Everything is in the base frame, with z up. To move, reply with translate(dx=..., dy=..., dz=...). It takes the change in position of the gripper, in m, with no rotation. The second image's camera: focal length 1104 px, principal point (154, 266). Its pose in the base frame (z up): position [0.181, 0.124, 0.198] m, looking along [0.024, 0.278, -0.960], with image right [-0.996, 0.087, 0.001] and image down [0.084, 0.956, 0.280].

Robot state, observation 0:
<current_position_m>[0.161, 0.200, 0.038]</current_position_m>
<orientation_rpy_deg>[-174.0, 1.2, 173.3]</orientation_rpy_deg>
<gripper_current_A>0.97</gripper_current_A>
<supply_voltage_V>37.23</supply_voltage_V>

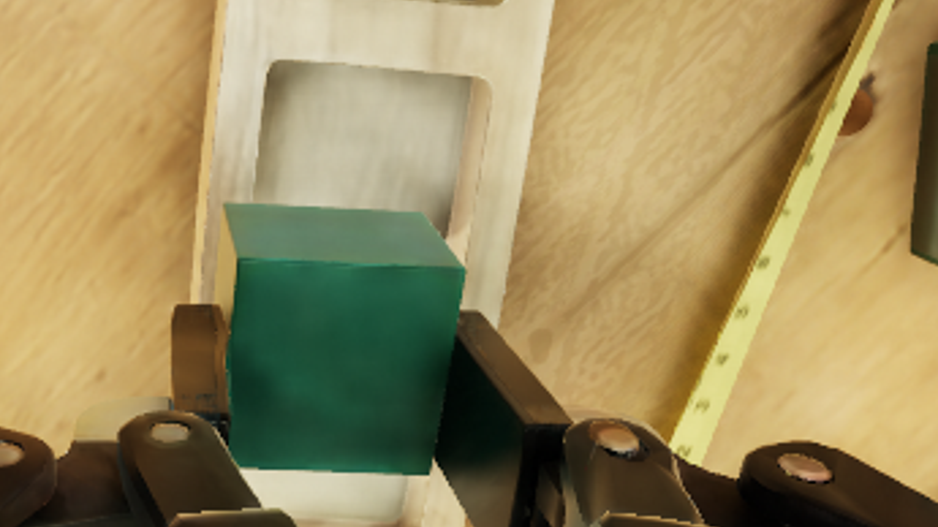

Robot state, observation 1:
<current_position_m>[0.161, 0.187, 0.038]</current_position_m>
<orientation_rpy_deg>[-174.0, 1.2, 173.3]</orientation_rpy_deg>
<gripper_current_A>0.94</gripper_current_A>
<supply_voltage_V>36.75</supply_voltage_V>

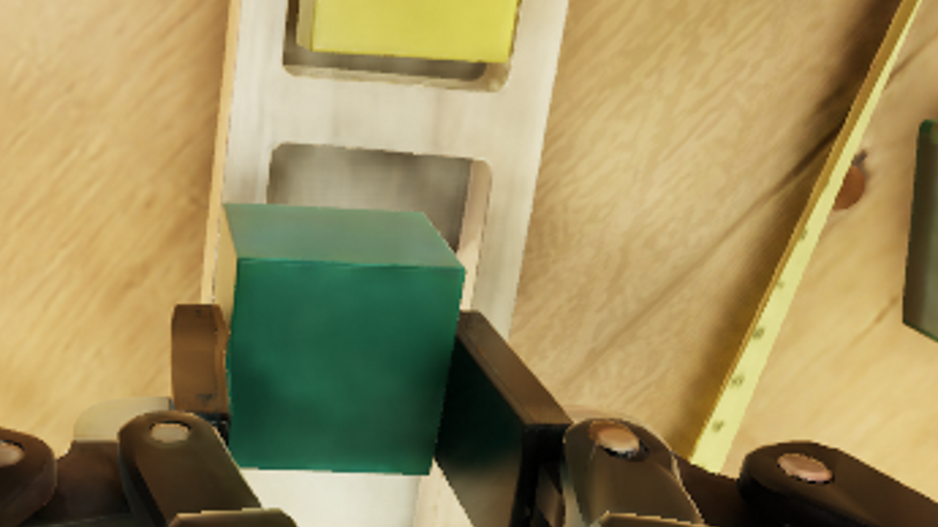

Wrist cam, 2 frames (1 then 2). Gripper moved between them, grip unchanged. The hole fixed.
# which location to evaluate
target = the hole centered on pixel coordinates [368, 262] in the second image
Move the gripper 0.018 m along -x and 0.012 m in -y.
translate(dx=-0.018, dy=-0.012, dz=0.000)
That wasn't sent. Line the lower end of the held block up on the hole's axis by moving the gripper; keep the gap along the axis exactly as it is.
translate(dx=-0.012, dy=-0.002, dz=0.000)
